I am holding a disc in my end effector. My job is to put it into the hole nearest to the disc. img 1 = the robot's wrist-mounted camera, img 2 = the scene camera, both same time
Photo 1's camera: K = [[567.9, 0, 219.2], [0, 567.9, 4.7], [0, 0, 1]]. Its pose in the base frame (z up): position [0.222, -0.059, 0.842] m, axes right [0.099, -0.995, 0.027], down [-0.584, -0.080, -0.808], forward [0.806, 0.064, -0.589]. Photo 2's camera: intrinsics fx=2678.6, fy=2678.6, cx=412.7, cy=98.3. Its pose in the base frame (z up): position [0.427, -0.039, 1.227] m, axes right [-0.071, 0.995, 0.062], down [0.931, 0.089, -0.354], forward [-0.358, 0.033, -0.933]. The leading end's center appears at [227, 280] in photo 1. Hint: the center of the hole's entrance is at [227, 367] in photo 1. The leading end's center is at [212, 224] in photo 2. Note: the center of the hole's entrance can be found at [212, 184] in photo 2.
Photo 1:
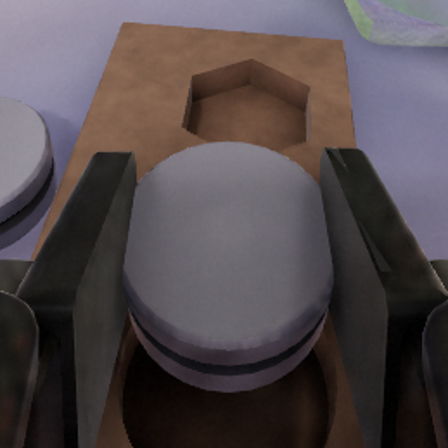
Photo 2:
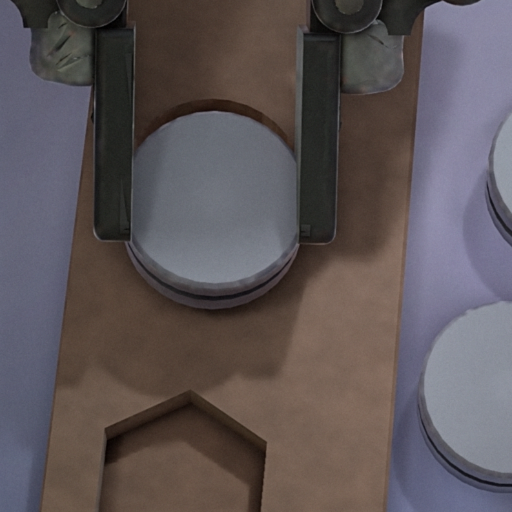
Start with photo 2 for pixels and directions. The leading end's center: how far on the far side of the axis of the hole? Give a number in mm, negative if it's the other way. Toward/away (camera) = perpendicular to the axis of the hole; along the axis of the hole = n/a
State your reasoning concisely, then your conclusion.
Photo 2: leading end at [212, 224], hole at [212, 184]
Photo 1: leading end at [227, 280], hole at [227, 367]
Let g be the gap along the axis, d the offset away from photo 2's camera, and s the offset to the right in photo 2
s ≈ -0.1 mm
In photo 2 it looks -7.6 mm out along the axis: 0.32 g + 0.95 d = -7.6
In photo 1 it looks 12.2 mm out along the axis: 0.37 g - 0.92 d - 0.11 s = 12.2
Solving: g = 7.1 mm, d = -10.4 mm
Final answer: -10.4
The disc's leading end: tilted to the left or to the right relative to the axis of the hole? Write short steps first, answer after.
Leading end at [212, 224]
10 mm back along its center line: [213, 207]
If it were straight, that would be at [212, 207]
The difference has a component of 1.9 px to the right
At about 5.45 px/mm, that's 1.9 / 5.45 = 0.3 mm
Its upper end leans asin(0.3 / 10) = 2° that way, so its leading end points to the left
Final answer: left
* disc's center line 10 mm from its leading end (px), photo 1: [227, 247]
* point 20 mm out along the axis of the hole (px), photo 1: [232, 305]
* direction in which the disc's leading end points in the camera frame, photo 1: [0.01, 0.81, 0.59]
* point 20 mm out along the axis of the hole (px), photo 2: [211, 148]
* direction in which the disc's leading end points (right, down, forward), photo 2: [-0.10, 0.35, 0.93]
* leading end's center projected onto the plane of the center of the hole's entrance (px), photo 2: [212, 236]
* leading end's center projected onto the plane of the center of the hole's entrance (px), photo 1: [226, 302]
